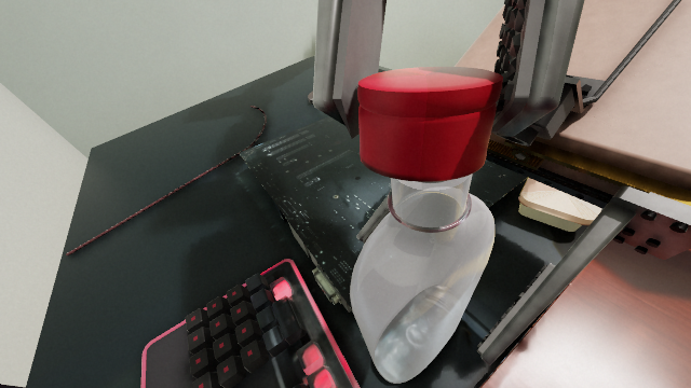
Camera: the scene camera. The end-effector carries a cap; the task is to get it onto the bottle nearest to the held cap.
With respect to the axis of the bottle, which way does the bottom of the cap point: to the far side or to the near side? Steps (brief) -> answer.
Bottom at (418,151)
10 mm back along its center line: (421,112)
If it were straight, that would be at (418,116)
The difference has a component of 5.1 px to the far side
At about 2.21 px/mm, that's 5.1 / 2.21 = 2.3 mm
Its rear end leans asin(2.3 / 10) = 13° that way, so its bottom points to the near side
Answer: Near side
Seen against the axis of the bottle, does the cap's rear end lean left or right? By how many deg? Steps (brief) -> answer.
Bottom at (418,151)
10 mm back along its center line: (421,112)
If it were straight, that would be at (418,116)
The difference has a component of 2.5 px right
At about 4.53 px/mm, that's 2.5 / 4.53 = 0.6 mm
Its rear end leans asin(0.6 / 10) = 3° that way, so its bottom points left
Answer: Right, 3°
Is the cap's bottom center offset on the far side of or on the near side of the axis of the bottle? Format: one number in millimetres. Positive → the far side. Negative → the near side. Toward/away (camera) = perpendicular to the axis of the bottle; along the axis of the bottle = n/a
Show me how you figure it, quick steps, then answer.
Bottom at (418,151), bottle at (429,162)
Gap along the axis ≈ 12.2 mm
Pushed straight on, it lands at (417,186)
Its miss has a component of 23.8 px to the near side
Scale that way ≈ 2.21 px/mm
Offset = 23.8 / 2.21 = 10.8 mm
Answer: -10.8
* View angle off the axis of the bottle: 51°
